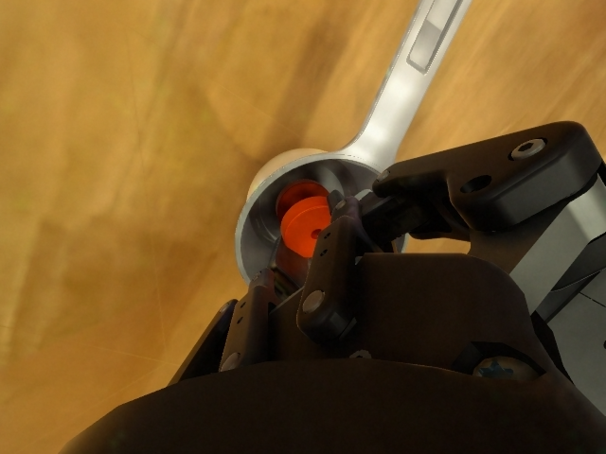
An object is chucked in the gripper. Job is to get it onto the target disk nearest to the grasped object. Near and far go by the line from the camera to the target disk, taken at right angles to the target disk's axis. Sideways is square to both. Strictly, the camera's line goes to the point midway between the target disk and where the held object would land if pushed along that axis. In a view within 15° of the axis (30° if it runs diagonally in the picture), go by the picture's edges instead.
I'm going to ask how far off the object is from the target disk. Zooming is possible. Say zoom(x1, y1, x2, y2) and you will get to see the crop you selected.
zoom(240, 160, 350, 270)
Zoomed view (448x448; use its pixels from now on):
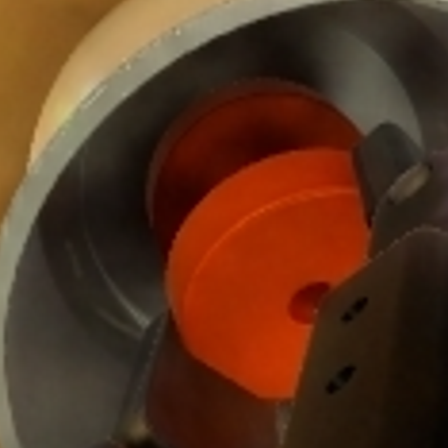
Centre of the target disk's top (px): (270, 210)
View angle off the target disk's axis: 24°
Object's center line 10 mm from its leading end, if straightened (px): (309, 287)
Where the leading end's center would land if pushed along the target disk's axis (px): (266, 211)
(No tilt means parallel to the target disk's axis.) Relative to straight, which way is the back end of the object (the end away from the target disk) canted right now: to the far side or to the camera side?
Far side
